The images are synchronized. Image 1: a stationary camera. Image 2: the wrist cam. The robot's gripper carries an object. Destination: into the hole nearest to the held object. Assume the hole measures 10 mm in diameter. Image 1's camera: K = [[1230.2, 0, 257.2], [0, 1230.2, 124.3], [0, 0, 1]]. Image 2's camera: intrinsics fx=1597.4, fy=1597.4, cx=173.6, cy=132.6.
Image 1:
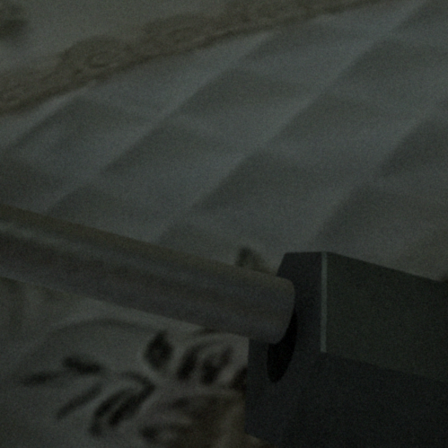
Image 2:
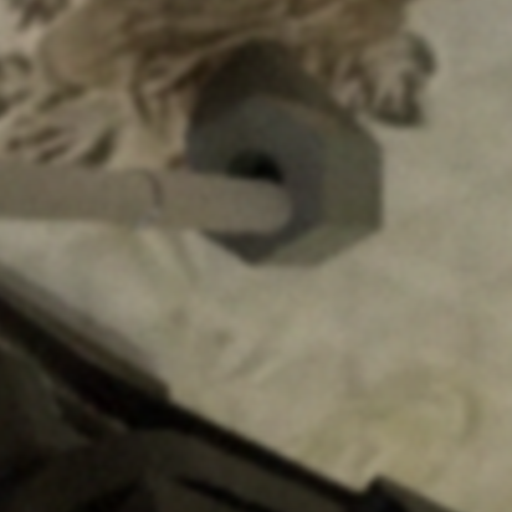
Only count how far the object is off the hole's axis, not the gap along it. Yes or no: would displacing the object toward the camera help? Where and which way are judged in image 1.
No
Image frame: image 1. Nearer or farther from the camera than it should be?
nearer
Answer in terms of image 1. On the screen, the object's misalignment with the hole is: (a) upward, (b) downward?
(a) upward
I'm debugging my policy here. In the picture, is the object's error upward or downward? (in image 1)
Upward
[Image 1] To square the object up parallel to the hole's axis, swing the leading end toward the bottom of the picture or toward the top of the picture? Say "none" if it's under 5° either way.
none
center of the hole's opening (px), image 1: (281, 344)
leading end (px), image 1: (281, 311)
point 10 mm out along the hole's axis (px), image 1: (209, 326)
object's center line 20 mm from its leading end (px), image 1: (131, 273)
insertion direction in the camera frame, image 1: [0.92, 0.27, 0.27]
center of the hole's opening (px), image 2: (252, 179)
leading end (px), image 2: (267, 207)
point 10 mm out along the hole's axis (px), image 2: (229, 176)
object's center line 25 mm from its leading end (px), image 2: (206, 202)
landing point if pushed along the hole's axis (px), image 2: (273, 207)
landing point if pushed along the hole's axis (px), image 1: (300, 316)
